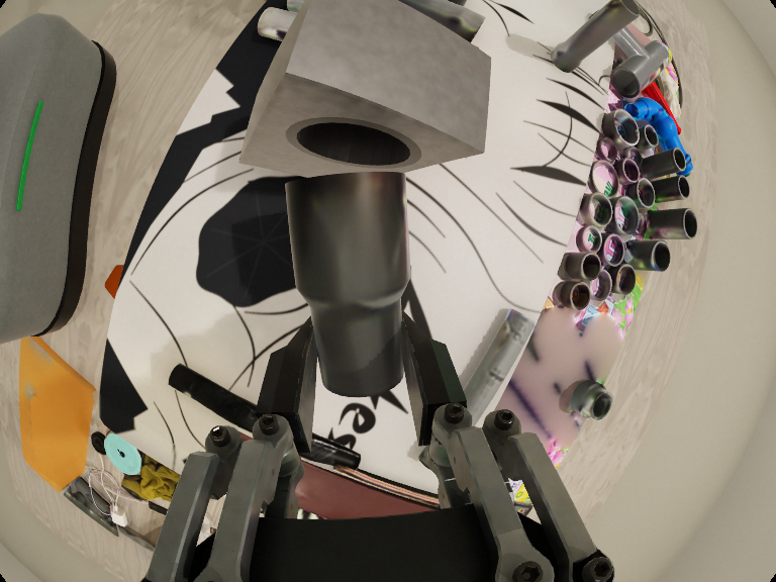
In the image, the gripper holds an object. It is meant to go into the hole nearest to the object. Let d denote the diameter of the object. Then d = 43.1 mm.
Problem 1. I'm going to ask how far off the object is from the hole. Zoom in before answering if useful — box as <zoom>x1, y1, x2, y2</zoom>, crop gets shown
<zoom>150, 90, 600, 540</zoom>
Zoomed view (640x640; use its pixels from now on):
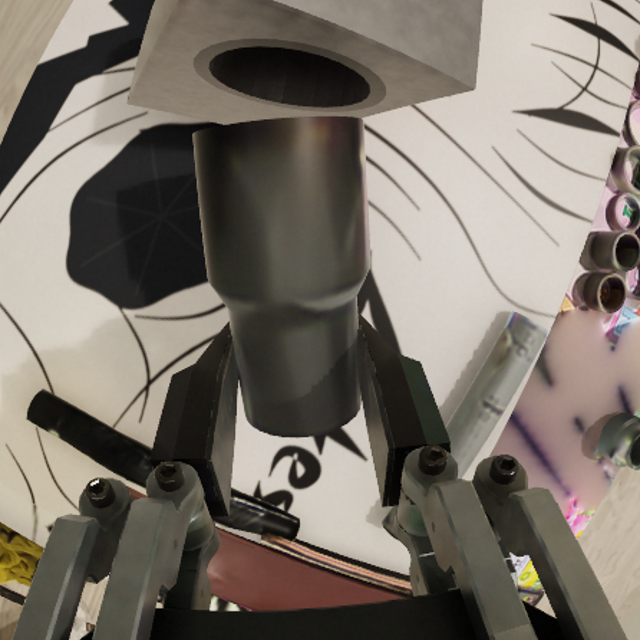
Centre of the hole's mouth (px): [289, 81]
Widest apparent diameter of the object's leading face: 171 px
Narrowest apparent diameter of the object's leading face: 14 px
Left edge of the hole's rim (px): [208, 69]
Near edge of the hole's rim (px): [295, 49]
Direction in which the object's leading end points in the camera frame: [-0.06, -0.96, -0.27]
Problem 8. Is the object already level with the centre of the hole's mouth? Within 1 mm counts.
No
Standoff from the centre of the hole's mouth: 17 mm
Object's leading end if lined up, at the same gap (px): [278, 137]
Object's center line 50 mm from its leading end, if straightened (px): [247, 322]
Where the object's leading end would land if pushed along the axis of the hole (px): [289, 65]
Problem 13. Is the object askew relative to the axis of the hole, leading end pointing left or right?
Left
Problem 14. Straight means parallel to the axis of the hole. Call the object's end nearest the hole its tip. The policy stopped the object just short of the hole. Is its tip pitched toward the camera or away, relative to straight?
Its tip is pitched toward the camera.
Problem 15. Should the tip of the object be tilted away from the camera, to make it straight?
Yes
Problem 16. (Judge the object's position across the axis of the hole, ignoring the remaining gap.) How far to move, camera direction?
13 mm away from the camera.
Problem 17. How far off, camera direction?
13 mm too close to the camera.
